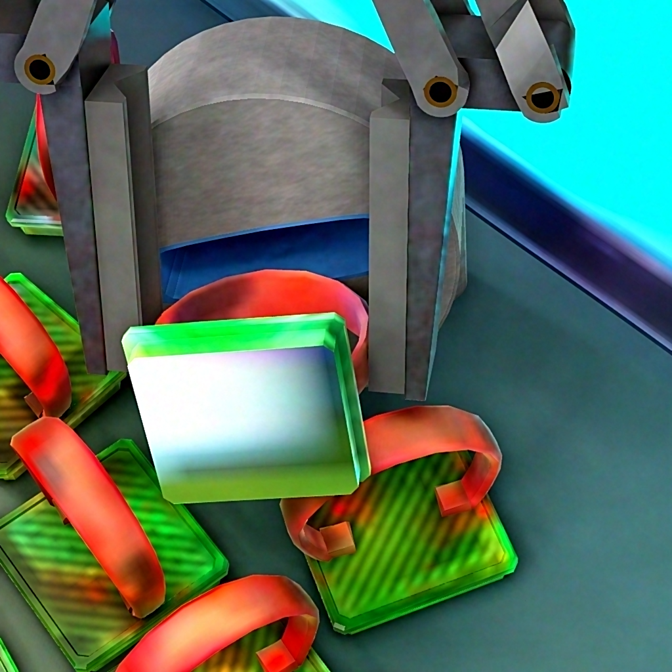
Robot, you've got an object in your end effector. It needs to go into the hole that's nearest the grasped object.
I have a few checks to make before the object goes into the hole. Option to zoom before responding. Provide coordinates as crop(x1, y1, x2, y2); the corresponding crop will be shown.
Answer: crop(0, 140, 410, 550)
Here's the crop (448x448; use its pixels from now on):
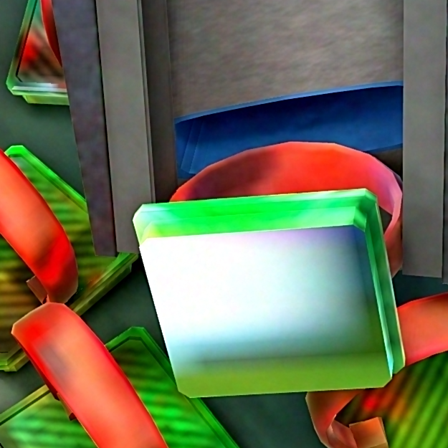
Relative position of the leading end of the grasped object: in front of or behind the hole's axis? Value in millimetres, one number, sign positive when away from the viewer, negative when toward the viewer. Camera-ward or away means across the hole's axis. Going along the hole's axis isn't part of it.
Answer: 6.2
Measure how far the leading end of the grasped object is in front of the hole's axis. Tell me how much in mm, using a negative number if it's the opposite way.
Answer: -6.2
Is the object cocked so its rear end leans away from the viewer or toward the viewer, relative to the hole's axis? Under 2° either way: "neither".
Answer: neither
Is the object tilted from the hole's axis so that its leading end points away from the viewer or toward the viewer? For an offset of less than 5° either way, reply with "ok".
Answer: ok
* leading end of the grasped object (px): (297, 163)
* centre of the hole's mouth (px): (297, 130)
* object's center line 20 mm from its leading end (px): (285, 222)
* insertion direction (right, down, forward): [0.08, -0.61, 0.79]
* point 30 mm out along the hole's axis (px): (279, 222)
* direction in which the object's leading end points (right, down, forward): [0.08, -0.60, 0.80]
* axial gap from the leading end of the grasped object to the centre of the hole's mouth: 2.3 mm
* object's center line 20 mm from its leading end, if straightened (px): (285, 224)
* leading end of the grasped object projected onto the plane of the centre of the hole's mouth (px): (298, 156)
